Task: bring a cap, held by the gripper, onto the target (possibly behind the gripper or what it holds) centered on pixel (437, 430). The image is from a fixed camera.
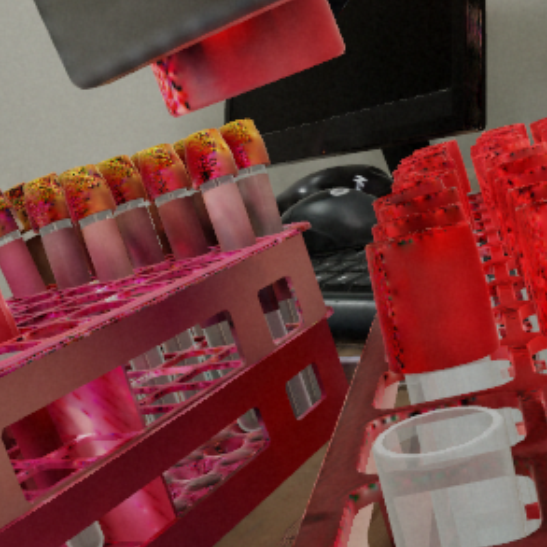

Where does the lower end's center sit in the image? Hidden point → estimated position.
(259, 85)

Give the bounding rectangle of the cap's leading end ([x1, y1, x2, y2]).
[171, 52, 346, 119]

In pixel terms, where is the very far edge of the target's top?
(429, 410)

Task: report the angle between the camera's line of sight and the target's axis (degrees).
70°

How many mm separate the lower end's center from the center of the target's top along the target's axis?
30.9 mm

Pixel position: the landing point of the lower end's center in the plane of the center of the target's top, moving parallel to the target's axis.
(355, 458)

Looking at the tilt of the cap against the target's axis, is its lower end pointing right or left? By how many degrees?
Right, 6°

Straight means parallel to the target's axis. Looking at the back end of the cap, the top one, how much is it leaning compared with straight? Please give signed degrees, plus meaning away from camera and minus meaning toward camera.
-4°

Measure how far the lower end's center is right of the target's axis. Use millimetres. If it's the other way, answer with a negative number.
-7.1

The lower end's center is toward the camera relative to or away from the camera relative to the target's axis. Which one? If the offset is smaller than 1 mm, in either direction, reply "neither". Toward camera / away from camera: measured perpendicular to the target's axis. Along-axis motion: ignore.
Toward
